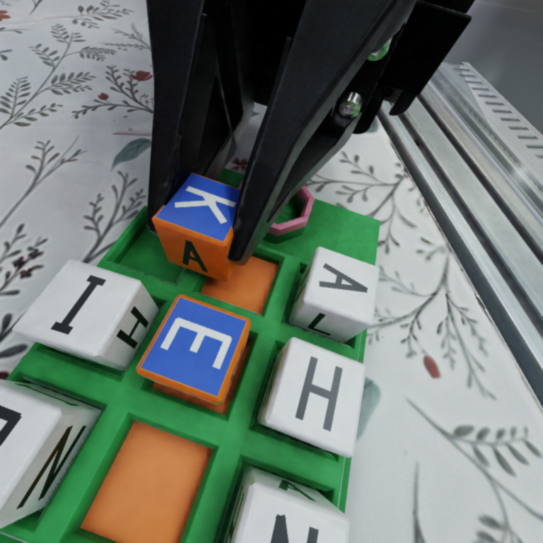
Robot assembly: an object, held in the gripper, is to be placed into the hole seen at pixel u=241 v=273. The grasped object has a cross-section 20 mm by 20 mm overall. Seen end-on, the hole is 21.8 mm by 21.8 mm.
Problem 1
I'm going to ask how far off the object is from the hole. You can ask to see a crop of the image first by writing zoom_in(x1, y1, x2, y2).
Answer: zoom_in(50, 160, 300, 410)
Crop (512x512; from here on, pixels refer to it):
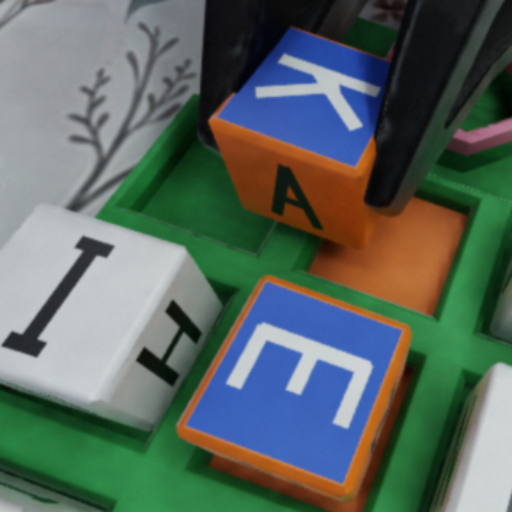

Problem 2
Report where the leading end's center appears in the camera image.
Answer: (329, 181)

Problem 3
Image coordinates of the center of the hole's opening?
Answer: (392, 231)

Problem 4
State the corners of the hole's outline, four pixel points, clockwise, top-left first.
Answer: (353, 155), (479, 199), (437, 319), (293, 268)

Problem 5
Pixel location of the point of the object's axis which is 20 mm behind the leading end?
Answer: (318, 91)

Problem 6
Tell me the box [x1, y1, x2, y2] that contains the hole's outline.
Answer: [293, 155, 479, 319]

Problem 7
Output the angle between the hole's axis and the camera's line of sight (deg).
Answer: 29°

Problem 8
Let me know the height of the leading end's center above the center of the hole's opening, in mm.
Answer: 5.3 mm

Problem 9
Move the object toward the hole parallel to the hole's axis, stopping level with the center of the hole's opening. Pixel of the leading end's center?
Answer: (331, 199)

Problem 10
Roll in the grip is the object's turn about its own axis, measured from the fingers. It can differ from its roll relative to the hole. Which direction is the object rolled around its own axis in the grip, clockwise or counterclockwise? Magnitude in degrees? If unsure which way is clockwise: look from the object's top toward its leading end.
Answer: clockwise, 1°

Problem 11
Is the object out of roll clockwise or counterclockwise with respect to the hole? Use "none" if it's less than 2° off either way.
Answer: none

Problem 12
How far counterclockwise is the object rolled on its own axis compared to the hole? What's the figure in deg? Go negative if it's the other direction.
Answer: -1

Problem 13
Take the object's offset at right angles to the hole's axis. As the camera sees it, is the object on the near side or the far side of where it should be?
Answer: the far side

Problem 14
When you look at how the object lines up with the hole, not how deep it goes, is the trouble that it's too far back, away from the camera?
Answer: Yes

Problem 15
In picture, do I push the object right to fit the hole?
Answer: Yes

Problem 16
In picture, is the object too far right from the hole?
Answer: No
